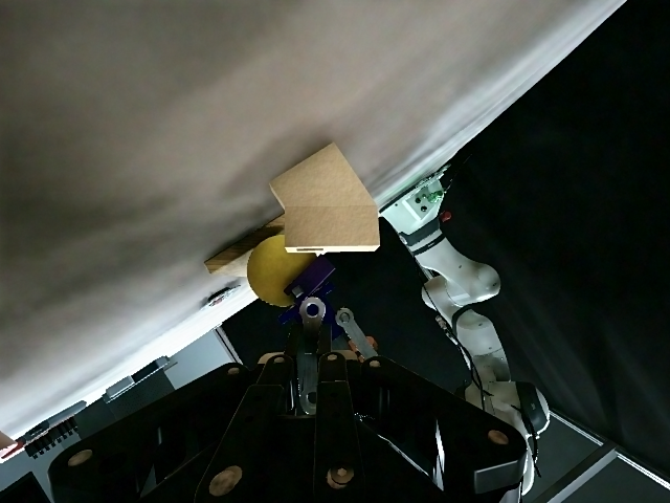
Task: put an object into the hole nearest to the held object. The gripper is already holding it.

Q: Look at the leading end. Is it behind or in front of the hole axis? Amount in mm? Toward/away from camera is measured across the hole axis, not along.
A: Hard to tell from this view: probably between 5.0 mm in front and 8.0 mm behind. A closer look or another angle would help.
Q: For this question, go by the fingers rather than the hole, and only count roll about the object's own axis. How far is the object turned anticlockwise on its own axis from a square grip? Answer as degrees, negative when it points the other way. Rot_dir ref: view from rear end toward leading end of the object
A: +2
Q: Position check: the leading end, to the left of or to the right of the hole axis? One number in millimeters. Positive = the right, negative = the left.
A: +1.5
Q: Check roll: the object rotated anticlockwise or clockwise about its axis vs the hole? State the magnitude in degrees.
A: 4° anticlockwise
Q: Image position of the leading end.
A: (312, 297)
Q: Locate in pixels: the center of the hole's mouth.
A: (309, 249)
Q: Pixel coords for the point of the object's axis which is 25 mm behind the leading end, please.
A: (313, 337)
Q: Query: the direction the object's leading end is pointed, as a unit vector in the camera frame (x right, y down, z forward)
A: [-0.03, -0.98, 0.20]
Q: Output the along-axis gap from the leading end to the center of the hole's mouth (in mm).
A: 30.3
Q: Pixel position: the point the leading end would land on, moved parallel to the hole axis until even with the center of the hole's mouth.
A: (312, 251)
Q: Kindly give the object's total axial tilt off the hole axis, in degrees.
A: 2
